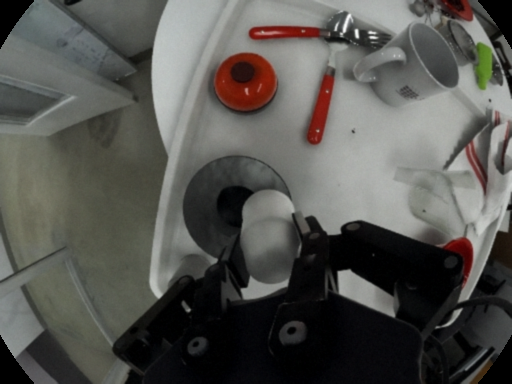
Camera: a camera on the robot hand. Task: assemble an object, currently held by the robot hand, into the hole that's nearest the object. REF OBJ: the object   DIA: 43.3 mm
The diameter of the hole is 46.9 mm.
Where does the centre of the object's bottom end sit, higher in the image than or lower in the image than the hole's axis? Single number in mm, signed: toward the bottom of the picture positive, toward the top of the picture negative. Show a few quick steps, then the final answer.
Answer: Leading end at [268, 213], hole at [236, 212]
Gap along the axis ≈ 5.0 mm
Pushed straight in, it lands at [268, 212]
Its miss has a component of 0.6 px toward the top of the picture
Scale that way ≈ 1.13 px/mm
Offset = 0.6 / 1.13 = 0.5 mm
Final answer: -0.5
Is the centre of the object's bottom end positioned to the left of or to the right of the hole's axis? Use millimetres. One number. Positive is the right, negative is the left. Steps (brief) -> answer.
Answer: Leading end at [268, 213], hole at [236, 212]
Gap along the axis ≈ 5.0 mm
Pushed straight in, it lands at [268, 212]
Its miss has a component of 31.9 px to the right
Scale that way ≈ 1.17 px/mm
Offset = 31.9 / 1.17 = 27.3 mm
Final answer: 27.3
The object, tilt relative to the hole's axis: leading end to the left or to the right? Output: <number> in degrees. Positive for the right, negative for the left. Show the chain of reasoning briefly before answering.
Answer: Leading end at [268, 213]
50 mm back along its center line: [270, 248]
If it were straight, that would be at [272, 234]
The difference has a component of 1.9 px to the left
At about 1.66 px/mm, that's 1.9 / 1.66 = 1.1 mm
Its back end leans asin(1.1 / 50) = 1° that way, so its leading end points to the right
Final answer: 1
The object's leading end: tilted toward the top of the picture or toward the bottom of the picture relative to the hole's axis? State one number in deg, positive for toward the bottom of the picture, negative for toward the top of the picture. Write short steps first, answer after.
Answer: Leading end at [268, 213]
50 mm back along its center line: [270, 248]
If it were straight, that would be at [272, 234]
The difference has a component of 14.9 px toward the bottom of the picture
At about 1.53 px/mm, that's 14.9 / 1.53 = 9.7 mm
Its back end leans asin(9.7 / 50) = 11° that way, so its leading end points toward the top of the picture
Final answer: -11
